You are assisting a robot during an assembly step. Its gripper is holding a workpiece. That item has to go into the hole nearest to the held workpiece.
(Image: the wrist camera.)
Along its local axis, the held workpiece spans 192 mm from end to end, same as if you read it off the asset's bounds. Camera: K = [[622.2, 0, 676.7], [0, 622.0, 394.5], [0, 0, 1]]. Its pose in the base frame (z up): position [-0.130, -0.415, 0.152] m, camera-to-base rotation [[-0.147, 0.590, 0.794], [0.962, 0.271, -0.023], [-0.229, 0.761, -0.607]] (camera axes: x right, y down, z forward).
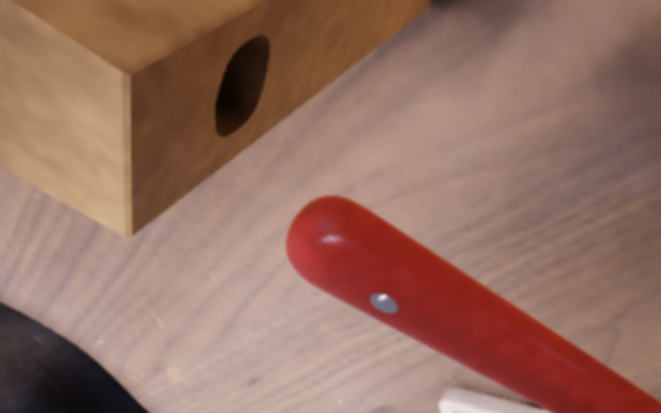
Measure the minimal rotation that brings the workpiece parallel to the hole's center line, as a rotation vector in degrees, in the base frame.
[2, -1, 3]
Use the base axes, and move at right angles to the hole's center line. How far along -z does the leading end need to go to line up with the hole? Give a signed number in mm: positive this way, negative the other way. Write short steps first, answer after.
Move toward the bottom of the picture ≈ -12.5 mm, along [0.55, -0.30, 0.78]
Move to the far side ≈ 6.3 mm, along [0.69, -0.38, -0.62]
z: -12.5 × 0.78 + 6.3 × -0.62 = -13.7 mm
=> 13.7
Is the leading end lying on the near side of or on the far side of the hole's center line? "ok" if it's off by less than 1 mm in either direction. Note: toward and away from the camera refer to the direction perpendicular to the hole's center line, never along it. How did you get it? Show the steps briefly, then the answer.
Leading end at (294, 220), hole at (241, 88)
Gap along the axis ≈ 16.7 mm
Pushed straight in, it lands at (177, 147)
Its miss has a component of 19.4 px to the near side
Scale that way ≈ 3.07 px/mm
Offset = 19.4 / 3.07 = 6.3 mm
=> Near side
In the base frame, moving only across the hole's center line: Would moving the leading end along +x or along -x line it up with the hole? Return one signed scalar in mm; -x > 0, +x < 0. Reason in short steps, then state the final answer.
Move toward the bottom of the picture ≈ -12.5 mm, along [0.55, -0.30, 0.78]
Move to the far side ≈ 6.3 mm, along [0.69, -0.38, -0.62]
x: -12.5 × 0.55 + 6.3 × 0.69 = -2.5 mm
=> 2.5
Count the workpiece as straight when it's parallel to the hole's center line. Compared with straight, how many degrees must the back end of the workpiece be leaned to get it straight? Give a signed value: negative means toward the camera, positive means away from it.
-4°
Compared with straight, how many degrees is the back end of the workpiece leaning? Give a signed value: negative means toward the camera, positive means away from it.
+4°
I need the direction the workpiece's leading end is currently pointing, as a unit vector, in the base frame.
[-0.52, -0.85, 0.05]
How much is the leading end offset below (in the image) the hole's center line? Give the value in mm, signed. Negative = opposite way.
12.5
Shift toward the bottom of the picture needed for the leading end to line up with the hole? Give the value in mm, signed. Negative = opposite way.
-12.5
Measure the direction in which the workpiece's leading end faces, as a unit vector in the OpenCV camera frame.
[-0.76, -0.50, -0.42]
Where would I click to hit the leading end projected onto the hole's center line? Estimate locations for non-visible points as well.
(347, 160)
